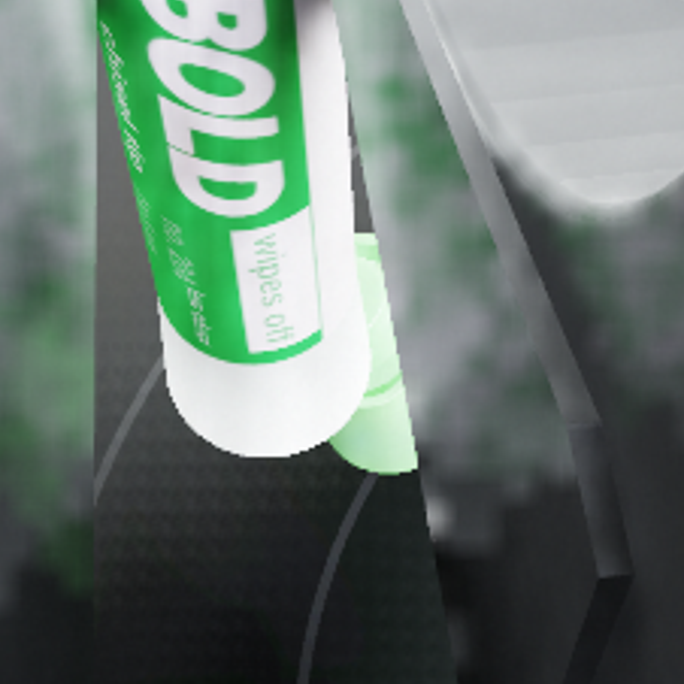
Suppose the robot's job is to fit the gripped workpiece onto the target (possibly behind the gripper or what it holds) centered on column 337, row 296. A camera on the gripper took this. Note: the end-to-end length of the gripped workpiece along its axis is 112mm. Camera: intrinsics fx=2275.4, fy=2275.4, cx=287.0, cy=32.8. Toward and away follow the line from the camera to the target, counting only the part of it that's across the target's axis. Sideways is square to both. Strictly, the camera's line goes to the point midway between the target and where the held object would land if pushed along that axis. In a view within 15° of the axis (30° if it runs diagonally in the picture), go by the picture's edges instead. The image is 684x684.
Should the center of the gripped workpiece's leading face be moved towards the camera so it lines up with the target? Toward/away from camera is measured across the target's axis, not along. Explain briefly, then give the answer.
Bottom at (268, 361), target at (337, 296)
Gap along the axis ≈ 3.4 mm
Pushed straight on, it lands at (276, 375)
Its miss has a component of 37.7 px towards the camera
Scale that way ≈ 9.55 px/mm
Offset = 37.7 / 9.55 = 3.9 mm
Final answer: No

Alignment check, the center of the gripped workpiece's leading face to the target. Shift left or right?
Right

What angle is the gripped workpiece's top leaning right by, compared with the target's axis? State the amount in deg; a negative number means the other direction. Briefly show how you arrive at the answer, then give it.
Bottom at (268, 361)
50 mm back along its center line: (229, 86)
If it were straight, that would be at (110, 111)
The difference has a component of 115.4 px right
At about 13.46 px/mm, that's 115.4 / 13.46 = 8.6 mm
Its top leans asin(8.6 / 50) = 10° that way, so its bottom points left
Final answer: 10
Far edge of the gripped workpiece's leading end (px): (223, 280)
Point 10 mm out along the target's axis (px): (314, 253)
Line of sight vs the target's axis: 27°
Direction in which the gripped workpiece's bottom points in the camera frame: [0.05, 0.53, 0.85]
